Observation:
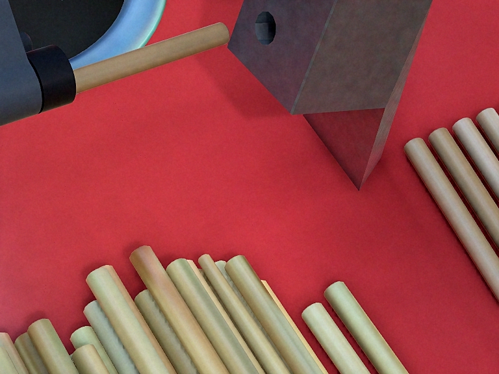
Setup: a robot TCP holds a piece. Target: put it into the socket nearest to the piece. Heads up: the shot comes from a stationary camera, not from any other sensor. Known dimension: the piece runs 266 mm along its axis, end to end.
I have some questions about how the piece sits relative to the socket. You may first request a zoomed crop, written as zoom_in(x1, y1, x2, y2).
zoom_in(150, 0, 320, 170)
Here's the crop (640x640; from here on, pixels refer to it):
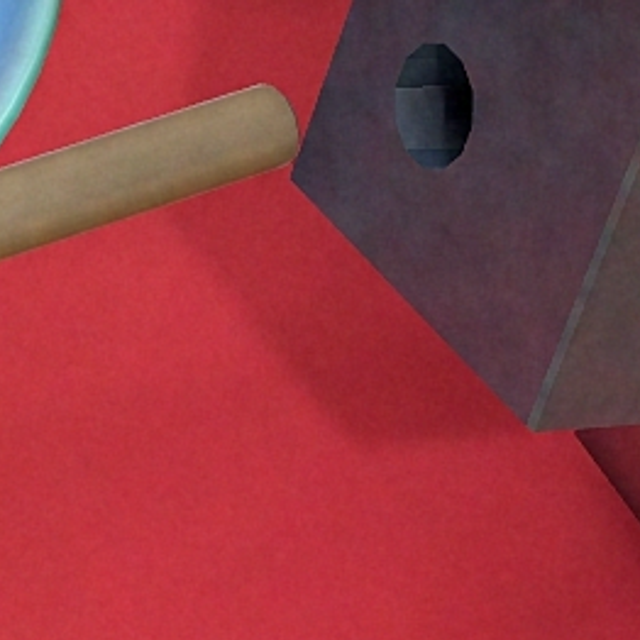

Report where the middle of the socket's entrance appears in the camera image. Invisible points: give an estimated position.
(433, 106)

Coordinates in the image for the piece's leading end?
(278, 123)

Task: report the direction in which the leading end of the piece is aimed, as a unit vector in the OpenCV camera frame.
[0.81, -0.32, 0.50]

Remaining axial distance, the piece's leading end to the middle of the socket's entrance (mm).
8.7 mm

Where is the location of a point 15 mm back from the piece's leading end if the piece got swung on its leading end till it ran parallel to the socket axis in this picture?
(123, 127)

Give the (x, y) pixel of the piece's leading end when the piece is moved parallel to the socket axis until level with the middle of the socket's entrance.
(365, 120)

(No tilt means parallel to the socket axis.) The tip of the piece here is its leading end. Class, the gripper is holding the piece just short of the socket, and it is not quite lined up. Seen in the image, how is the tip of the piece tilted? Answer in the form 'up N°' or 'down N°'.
up 14.1°

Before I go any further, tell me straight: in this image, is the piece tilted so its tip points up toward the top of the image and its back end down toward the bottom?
Yes

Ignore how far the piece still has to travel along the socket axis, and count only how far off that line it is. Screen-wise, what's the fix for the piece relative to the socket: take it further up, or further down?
Take it further up on the screen.

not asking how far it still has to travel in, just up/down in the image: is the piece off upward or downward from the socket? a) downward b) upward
a

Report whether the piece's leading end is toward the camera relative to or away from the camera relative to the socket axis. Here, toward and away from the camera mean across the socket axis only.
away

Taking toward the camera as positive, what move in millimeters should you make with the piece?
8.9 mm

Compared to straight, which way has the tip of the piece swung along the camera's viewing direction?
Toward the camera

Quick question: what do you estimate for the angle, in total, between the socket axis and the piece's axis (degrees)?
14.8
